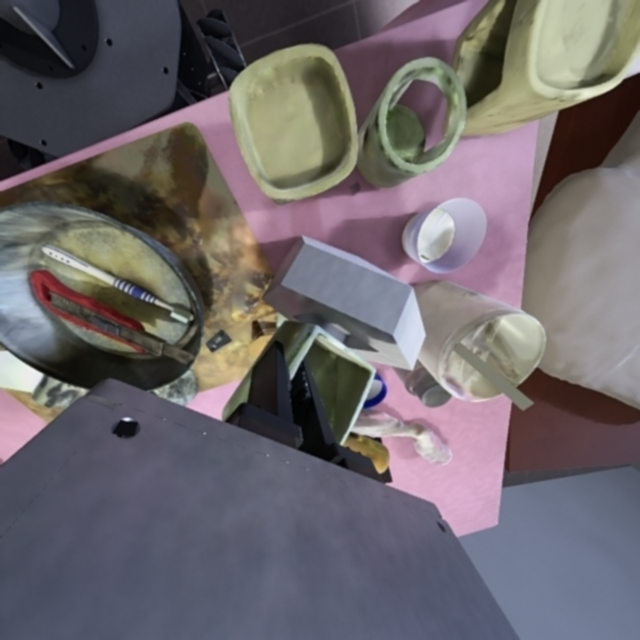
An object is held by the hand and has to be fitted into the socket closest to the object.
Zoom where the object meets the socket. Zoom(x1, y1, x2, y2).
zoom(240, 210, 440, 410)
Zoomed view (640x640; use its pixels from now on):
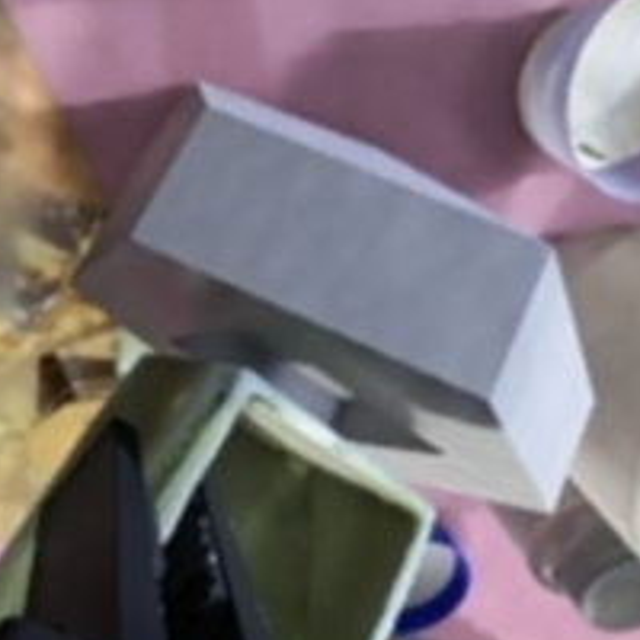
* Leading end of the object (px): [280, 423]
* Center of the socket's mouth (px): [293, 393]
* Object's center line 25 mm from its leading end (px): [233, 504]
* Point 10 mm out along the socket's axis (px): [280, 421]
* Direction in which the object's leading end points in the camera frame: [0.51, -0.83, 0.22]
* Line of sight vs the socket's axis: 78 degrees
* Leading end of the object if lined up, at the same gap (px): [273, 436]
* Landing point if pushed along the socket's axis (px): [304, 374]
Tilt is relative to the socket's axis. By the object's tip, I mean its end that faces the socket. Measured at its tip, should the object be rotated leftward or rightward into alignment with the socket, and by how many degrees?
Leftward, 4°
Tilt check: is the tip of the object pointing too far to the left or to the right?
right
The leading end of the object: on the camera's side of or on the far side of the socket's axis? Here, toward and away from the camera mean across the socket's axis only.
Camera's side
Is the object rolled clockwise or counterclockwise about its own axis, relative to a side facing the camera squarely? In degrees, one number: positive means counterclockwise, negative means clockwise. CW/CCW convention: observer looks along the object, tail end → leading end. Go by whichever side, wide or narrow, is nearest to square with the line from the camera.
-31
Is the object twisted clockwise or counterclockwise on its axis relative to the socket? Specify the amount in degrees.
Clockwise, 6 degrees
